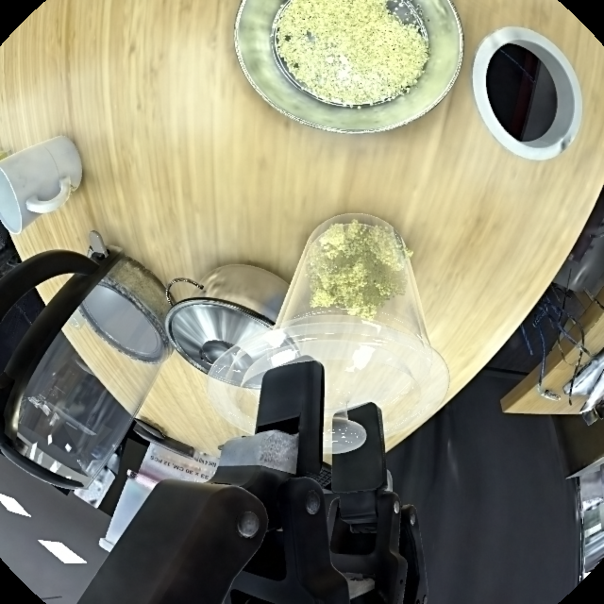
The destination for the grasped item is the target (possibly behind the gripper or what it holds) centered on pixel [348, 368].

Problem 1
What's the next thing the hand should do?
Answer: Swing the grasped item's back end 9° left, pivoting on its leading end. Shift the grasped item 0.0087 m right and 0.0226 m to the far side. Then push it straight in.
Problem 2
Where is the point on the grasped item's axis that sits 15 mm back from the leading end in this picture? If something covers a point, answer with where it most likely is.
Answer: (328, 411)
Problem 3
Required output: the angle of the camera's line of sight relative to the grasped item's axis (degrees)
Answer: 58°
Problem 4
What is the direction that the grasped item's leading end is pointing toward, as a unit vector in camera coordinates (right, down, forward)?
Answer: [0.03, -0.67, 0.74]
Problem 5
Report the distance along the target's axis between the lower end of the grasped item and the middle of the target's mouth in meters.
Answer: 0.0208 m
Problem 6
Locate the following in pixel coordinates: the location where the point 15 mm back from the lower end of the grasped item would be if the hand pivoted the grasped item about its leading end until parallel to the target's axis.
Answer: (322, 411)
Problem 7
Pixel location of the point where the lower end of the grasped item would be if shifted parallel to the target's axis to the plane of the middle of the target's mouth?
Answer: (333, 339)
